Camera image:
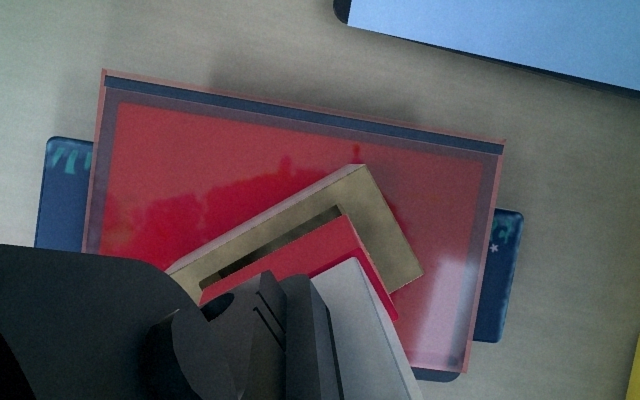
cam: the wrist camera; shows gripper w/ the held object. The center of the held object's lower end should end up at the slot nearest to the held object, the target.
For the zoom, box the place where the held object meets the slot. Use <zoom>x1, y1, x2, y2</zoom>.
<zoom>110, 40, 470, 400</zoom>
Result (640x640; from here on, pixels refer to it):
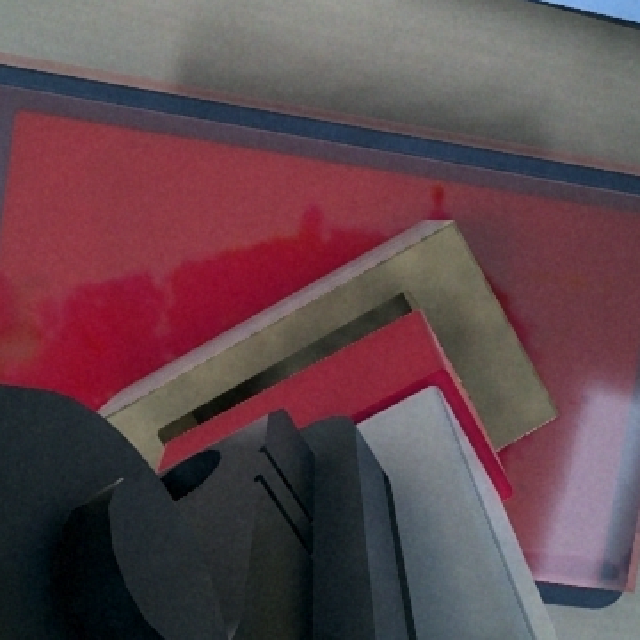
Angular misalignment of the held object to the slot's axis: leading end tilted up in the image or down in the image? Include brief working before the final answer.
Leading end at (322, 428)
10 mm back along its center line: (324, 464)
If it were straight, that would be at (323, 448)
The difference has a component of 16.6 px down in the image
At about 8.19 px/mm, that's 16.6 / 8.19 = 2.0 mm
Its back end leans asin(2.0 / 10) = 12° that way, so its leading end points up in the image
Answer: up
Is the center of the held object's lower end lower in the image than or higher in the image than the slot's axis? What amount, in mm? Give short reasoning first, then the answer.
Leading end at (322, 428), slot at (317, 419)
Gap along the axis ≈ 4.3 mm
Pushed straight in, it lands at (322, 420)
Its miss has a component of 0.6 px down in the image
Scale that way ≈ 7.21 px/mm
Offset = 0.6 / 7.21 = 0.1 mm
Answer: lower, 0.1 mm
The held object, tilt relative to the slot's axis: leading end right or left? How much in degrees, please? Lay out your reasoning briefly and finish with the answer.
Leading end at (322, 428)
10 mm back along its center line: (324, 464)
If it were straight, that would be at (323, 448)
The difference has a component of 1.0 px right
At about 8.36 px/mm, that's 1.0 / 8.36 = 0.1 mm
Its back end leans asin(0.1 / 10) = 1° that way, so its leading end points left
Answer: left, 1°
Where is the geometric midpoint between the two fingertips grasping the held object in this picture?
(323, 619)
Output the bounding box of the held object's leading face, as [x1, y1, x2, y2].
[163, 306, 478, 542]
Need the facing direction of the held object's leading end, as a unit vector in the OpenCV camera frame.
[-0.08, -0.28, 0.96]
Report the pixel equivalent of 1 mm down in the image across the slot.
7.2
